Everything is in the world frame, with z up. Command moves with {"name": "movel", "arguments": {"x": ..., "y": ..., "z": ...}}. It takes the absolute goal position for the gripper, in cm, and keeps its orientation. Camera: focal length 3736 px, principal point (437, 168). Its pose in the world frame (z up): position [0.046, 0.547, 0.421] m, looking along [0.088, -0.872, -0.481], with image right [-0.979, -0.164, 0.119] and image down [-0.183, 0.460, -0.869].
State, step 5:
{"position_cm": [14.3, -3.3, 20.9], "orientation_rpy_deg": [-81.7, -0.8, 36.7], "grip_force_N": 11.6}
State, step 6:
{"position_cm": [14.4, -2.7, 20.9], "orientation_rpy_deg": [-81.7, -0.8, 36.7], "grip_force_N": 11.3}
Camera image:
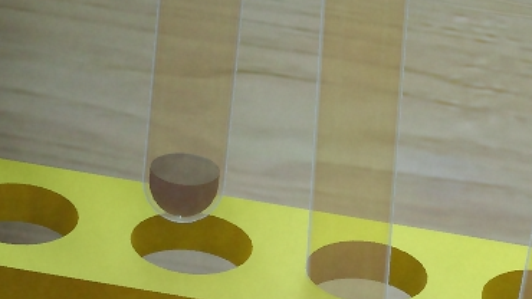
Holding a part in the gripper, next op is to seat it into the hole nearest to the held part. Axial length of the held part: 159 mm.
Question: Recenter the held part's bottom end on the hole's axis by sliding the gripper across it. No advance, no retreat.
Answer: {"name": "movel", "arguments": {"x": 14.1, "y": -2.5, "z": 20.9}}

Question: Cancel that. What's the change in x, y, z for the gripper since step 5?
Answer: [0.1, 0.6, 0.0]

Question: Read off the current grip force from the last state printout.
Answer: 11.3 N
